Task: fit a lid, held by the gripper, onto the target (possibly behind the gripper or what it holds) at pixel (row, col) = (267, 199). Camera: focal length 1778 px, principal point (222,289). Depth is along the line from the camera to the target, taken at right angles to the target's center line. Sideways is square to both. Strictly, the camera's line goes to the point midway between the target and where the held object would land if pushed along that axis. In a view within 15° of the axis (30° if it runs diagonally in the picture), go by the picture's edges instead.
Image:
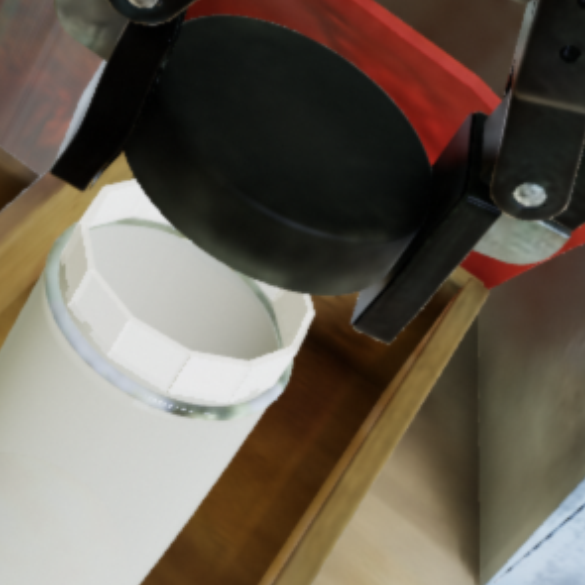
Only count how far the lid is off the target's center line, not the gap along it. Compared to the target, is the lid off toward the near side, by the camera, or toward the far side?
Toward the near side, 6.3 mm.
